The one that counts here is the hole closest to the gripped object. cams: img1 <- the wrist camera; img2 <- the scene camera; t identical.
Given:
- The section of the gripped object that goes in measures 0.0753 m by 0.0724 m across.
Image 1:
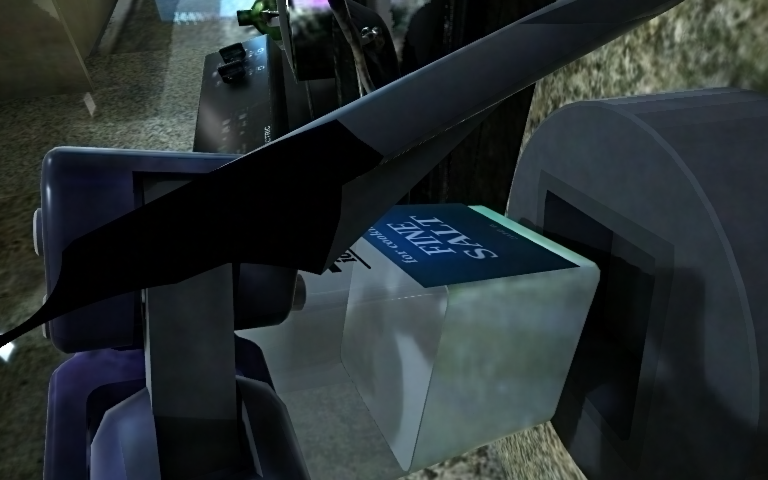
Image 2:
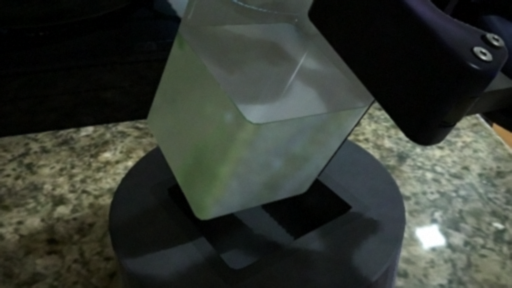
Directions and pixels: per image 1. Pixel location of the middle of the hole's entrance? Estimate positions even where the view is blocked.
(583, 306)

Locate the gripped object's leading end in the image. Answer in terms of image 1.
(515, 306)

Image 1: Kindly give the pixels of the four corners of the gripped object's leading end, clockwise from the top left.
(481, 203), (606, 265), (553, 423), (451, 334)

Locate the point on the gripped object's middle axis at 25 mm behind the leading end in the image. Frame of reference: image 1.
(473, 314)

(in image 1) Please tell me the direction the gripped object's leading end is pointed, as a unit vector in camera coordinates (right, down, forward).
[0.85, -0.06, 0.52]

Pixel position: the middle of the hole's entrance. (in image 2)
(256, 198)

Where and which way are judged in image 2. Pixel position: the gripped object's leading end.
(226, 157)

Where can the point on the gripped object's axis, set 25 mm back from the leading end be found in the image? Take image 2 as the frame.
(241, 128)

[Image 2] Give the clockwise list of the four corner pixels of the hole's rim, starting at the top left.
(163, 189), (273, 142), (354, 208), (234, 272)

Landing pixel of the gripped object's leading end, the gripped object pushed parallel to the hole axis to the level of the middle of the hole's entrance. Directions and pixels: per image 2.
(228, 186)

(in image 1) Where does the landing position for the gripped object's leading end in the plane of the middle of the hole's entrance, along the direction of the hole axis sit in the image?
(559, 299)

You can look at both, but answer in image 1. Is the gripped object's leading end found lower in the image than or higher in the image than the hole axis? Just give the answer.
Higher

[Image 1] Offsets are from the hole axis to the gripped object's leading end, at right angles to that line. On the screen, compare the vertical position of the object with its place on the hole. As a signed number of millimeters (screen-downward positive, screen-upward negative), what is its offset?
-4.8 mm

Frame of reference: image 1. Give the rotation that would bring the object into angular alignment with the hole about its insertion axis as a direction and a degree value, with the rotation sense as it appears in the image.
anticlockwise 2 deg

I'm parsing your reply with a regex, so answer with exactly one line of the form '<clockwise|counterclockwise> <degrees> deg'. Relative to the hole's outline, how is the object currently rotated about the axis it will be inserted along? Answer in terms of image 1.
clockwise 2 deg

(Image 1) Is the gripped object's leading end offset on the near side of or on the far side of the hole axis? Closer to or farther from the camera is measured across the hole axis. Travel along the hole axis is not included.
Far side

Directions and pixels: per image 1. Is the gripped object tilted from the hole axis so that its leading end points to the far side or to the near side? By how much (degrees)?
24° to the far side

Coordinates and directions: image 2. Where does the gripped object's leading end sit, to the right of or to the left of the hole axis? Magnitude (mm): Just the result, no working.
16.1 mm left
